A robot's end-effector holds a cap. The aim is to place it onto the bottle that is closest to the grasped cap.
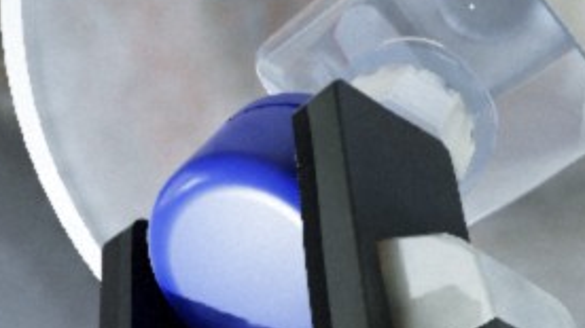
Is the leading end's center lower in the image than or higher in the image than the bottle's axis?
Higher
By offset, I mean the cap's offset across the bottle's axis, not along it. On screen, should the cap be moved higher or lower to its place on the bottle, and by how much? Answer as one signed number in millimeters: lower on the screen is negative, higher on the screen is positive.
-3.7 mm
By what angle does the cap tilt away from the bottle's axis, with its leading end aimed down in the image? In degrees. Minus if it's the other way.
-7
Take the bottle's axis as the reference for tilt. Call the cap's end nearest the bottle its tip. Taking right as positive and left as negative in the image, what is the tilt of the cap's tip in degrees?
6°
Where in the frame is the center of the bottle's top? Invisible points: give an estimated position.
(381, 166)
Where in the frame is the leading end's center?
(309, 195)
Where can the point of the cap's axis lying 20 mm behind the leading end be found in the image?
(253, 266)
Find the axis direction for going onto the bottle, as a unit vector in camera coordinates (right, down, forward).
[0.34, -0.22, 0.91]
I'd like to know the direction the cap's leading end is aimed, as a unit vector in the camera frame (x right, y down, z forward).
[0.43, -0.33, 0.84]
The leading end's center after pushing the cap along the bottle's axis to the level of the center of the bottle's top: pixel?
(348, 142)
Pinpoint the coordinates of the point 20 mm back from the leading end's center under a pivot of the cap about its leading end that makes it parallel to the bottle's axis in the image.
(267, 251)
